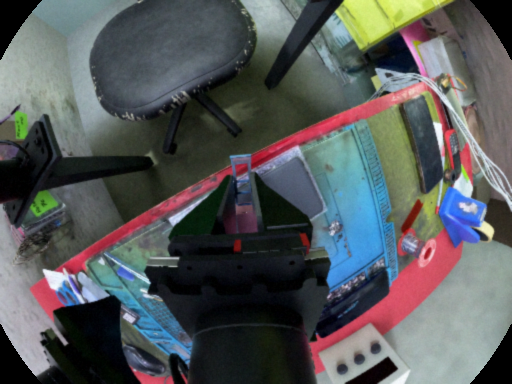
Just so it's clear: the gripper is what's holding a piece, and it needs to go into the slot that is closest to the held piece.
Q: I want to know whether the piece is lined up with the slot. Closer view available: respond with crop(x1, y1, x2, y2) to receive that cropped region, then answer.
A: crop(200, 140, 300, 240)
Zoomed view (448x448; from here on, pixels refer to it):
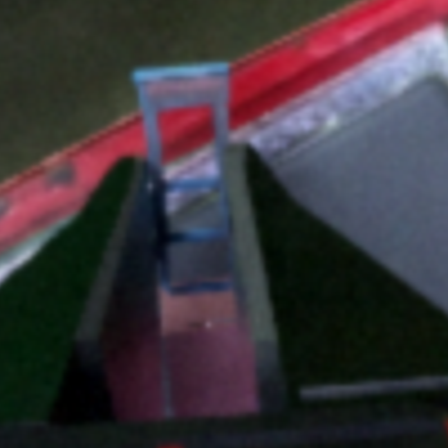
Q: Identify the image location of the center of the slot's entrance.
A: [235, 319]
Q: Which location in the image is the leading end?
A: [201, 292]
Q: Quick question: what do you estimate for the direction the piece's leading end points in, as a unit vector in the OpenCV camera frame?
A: [0.07, 0.94, 0.33]
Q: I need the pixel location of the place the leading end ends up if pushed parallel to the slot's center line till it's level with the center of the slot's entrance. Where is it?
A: [204, 327]
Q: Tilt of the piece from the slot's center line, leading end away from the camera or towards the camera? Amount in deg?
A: 9° away
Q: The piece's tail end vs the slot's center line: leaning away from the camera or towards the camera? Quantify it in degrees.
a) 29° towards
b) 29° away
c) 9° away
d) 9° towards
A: d
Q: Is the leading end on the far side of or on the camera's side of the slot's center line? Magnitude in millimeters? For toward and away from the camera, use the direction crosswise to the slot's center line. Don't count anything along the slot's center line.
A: Unclear from this view: somewhere between 7.0 mm to the camera's side and 6.0 mm to the far side. A closer look or another angle would help.
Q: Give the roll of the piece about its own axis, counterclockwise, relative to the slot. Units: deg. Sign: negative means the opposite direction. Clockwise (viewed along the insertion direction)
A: -6
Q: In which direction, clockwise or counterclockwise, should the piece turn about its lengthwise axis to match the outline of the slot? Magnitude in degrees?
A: 6° counterclockwise
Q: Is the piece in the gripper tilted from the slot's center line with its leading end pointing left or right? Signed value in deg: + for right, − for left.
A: 0
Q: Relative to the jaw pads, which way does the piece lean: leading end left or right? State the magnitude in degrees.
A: 0°
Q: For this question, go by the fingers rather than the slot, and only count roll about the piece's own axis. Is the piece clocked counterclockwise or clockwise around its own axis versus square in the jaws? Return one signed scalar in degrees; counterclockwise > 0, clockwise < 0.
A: -1
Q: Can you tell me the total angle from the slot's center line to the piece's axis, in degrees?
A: 9
